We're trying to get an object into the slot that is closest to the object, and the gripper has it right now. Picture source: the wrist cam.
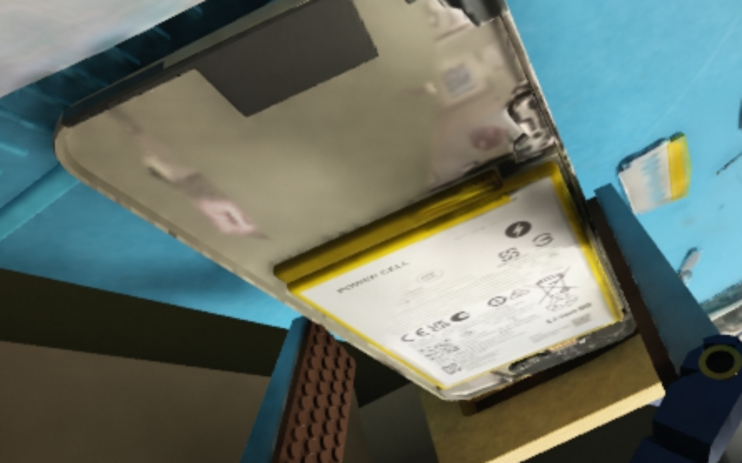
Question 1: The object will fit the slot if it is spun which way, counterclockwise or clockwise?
counterclockwise
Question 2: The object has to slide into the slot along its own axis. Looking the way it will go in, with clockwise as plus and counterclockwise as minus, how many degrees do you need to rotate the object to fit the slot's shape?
-3°
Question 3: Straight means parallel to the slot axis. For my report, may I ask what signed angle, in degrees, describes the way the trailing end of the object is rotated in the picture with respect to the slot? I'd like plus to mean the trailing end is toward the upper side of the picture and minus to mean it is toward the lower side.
+10°
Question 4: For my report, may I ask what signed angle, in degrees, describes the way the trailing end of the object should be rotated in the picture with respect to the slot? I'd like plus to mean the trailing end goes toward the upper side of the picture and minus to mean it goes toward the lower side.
-10°
